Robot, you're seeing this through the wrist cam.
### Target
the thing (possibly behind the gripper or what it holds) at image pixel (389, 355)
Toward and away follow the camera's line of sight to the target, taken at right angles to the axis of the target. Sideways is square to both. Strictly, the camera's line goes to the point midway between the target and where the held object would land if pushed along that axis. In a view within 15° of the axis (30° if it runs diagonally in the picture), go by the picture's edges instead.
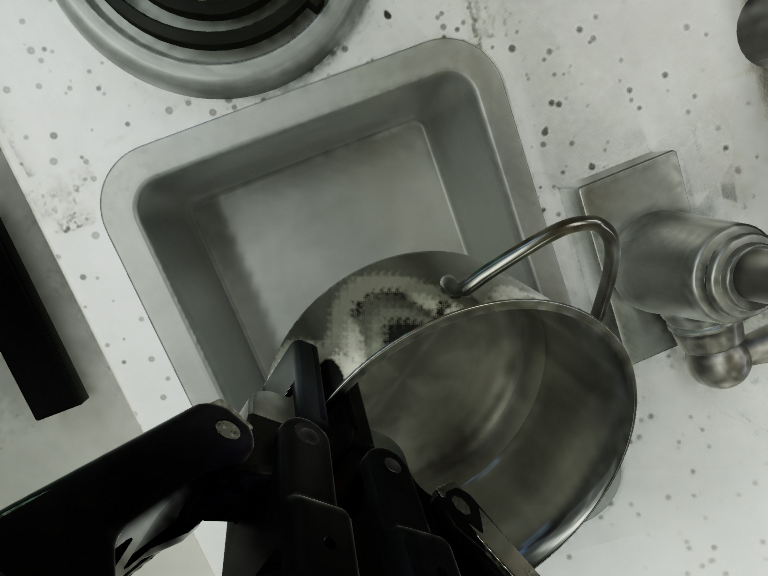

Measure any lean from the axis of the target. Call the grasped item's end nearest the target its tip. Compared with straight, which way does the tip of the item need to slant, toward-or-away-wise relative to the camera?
Away from the camera

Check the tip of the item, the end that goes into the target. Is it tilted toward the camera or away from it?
Toward the camera

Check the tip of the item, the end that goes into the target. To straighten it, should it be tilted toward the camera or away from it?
Away from it

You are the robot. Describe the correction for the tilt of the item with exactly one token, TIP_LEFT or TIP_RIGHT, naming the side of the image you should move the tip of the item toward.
TIP_RIGHT
